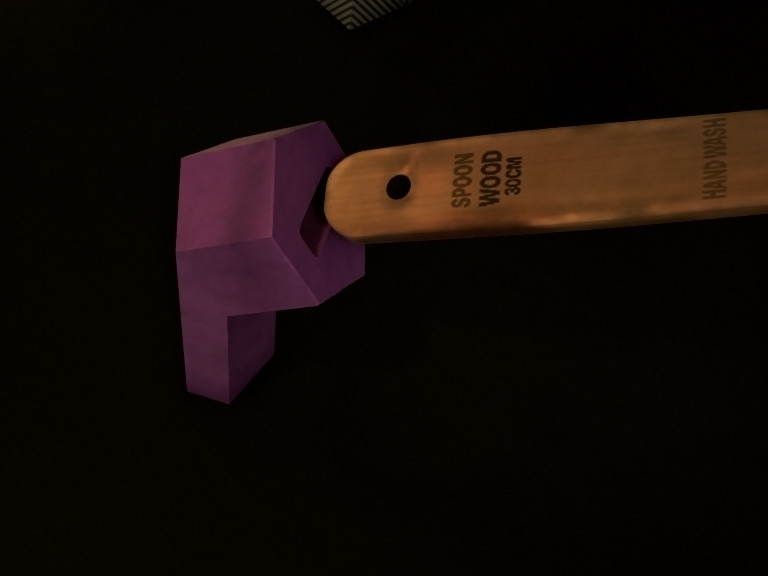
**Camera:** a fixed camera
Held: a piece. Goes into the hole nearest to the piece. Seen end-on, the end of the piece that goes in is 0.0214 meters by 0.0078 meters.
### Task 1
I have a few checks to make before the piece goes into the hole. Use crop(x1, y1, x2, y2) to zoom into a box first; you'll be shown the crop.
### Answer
crop(260, 60, 670, 470)
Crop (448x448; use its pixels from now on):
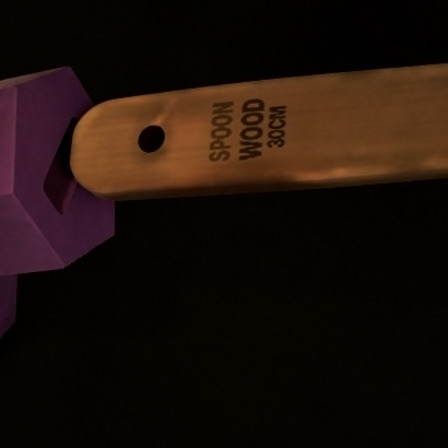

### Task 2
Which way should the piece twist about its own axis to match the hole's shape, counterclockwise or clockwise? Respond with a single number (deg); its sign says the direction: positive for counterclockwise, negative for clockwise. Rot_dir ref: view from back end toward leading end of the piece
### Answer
-25

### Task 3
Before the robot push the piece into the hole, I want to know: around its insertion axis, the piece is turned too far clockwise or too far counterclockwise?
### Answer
Too far counterclockwise

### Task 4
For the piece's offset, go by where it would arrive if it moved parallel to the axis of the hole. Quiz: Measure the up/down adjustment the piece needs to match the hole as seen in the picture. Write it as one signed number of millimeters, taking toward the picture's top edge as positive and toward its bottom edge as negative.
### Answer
-2.0 mm

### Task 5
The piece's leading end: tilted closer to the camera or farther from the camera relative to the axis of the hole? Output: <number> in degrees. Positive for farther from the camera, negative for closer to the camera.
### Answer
-2

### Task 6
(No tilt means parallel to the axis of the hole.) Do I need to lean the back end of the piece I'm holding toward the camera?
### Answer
Yes.

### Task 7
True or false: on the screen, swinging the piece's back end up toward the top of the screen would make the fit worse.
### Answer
False

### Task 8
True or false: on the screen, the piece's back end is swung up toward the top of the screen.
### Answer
False

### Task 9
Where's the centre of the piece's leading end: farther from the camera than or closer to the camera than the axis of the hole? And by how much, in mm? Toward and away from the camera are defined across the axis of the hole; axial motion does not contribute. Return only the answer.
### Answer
2.1 mm farther

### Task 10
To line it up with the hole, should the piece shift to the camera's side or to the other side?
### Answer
the camera's side

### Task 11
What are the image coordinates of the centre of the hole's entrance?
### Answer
[68, 164]

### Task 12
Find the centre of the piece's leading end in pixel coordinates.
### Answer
[76, 153]

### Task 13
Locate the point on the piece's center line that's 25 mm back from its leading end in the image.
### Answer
[181, 143]

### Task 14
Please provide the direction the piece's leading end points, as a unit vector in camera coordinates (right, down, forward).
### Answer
[-0.89, 0.05, 0.45]

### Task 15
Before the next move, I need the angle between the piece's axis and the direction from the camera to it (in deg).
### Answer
61

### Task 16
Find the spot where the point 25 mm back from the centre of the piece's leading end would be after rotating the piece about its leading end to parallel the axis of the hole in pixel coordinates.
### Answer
[178, 136]

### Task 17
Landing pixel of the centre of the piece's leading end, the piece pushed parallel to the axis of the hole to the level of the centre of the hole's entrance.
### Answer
[71, 154]
